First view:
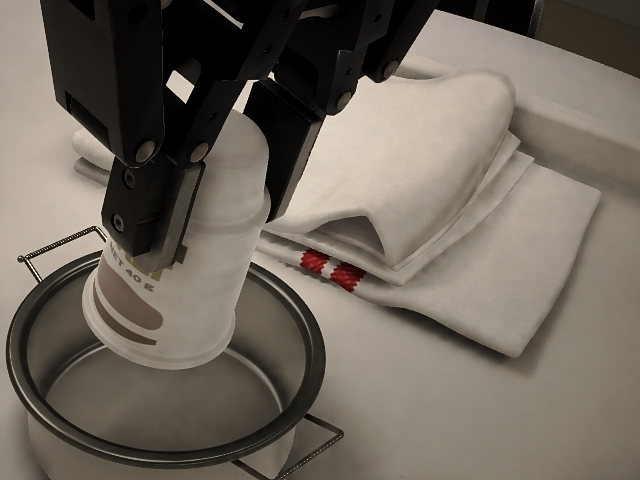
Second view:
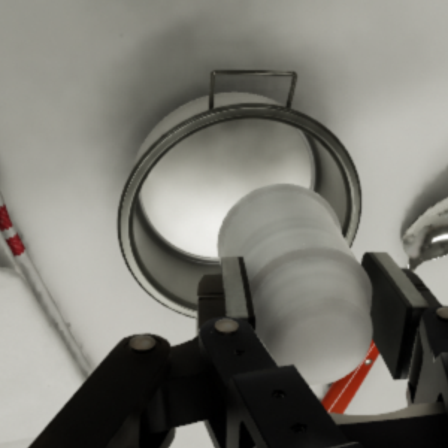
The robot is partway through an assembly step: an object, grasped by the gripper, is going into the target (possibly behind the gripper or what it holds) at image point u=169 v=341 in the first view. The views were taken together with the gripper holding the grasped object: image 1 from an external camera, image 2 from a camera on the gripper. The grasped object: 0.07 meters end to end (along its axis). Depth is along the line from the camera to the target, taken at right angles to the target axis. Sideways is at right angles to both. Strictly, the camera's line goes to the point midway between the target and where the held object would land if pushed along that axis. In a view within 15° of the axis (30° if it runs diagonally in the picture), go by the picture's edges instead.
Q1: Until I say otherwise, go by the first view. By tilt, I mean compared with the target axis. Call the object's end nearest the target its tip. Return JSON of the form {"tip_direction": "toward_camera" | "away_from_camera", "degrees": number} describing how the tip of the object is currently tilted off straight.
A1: {"tip_direction": "away_from_camera", "degrees": 3}
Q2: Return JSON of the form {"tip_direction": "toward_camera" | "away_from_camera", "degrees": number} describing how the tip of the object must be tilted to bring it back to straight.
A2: {"tip_direction": "toward_camera", "degrees": 3}
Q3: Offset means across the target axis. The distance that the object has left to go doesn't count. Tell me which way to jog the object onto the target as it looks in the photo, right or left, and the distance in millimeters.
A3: Right, 3.8 millimeters
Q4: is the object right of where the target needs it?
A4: no
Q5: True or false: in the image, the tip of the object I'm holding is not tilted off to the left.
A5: False
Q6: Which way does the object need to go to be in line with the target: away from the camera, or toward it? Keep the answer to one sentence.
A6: It needs to go away from the camera.
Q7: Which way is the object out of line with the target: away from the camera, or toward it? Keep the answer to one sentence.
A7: It is out of line toward the camera.
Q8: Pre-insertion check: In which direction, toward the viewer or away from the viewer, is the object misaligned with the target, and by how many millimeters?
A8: Toward the viewer, 8.4 mm
